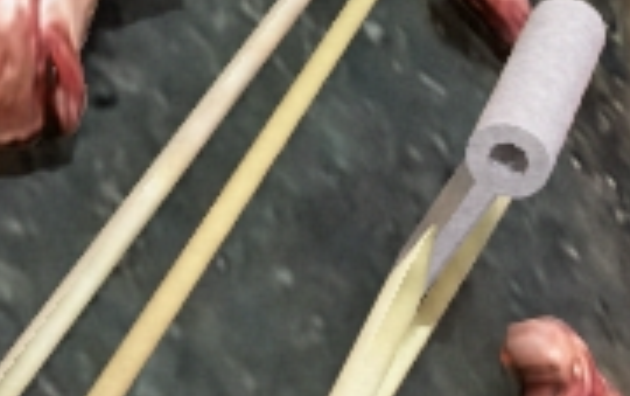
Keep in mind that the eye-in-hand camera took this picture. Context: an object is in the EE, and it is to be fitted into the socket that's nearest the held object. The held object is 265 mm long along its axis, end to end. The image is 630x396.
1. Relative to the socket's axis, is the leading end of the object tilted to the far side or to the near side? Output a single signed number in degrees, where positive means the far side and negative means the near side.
4

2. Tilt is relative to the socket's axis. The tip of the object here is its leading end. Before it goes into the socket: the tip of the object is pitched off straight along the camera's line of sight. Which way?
Away from the lens

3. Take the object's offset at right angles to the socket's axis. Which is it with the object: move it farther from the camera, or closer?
Move it closer to the camera, 2 mm.

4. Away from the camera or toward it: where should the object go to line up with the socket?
Toward it
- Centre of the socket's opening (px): x=507, y=161
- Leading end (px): x=434, y=226
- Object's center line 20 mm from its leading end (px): x=395, y=306
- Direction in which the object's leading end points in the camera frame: [0.30, -0.47, 0.83]
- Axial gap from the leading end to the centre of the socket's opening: 18 mm
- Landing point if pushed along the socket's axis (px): x=468, y=154
